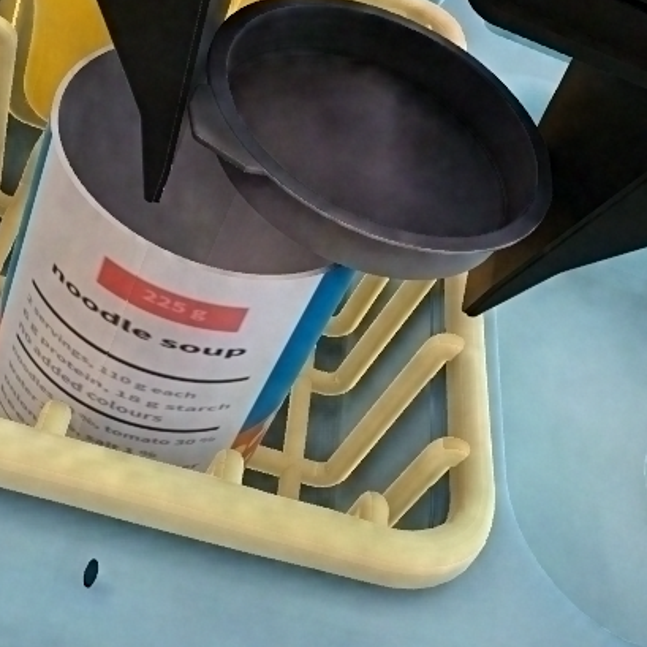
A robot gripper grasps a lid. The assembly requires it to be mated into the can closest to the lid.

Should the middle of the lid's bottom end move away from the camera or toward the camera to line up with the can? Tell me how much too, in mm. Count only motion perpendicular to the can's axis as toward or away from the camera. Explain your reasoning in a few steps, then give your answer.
Bottom at (363, 156), can at (229, 146)
Gap along the axis ≈ 4.7 mm
Pushed straight in, it lands at (354, 174)
Its miss has a component of 29.0 px away from the camera
Scale that way ≈ 3.39 px/mm
Offset = 29.0 / 3.39 = 8.6 mm
Answer: 8.6 mm toward
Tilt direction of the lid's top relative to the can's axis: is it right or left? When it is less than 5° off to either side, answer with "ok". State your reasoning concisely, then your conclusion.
Bottom at (363, 156)
10 mm back along its center line: (385, 116)
If it were straight, that would be at (385, 116)
The difference has a component of 0.0 px right
At about 5.58 px/mm, that's 0.0 / 5.58 = 0.0 mm
Its top leans asin(0.0 / 10) = 0° that way
Answer: ok
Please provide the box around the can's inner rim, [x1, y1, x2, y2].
[58, 39, 382, 275]
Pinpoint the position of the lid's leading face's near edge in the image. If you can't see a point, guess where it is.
(324, 258)
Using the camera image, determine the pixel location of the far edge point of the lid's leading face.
(394, 77)
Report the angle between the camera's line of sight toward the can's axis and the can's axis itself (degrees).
51
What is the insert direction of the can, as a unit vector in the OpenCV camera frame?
[-0.39, 0.70, 0.60]
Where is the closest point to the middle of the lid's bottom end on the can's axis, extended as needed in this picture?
(237, 127)
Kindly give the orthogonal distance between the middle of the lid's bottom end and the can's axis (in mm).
24.2
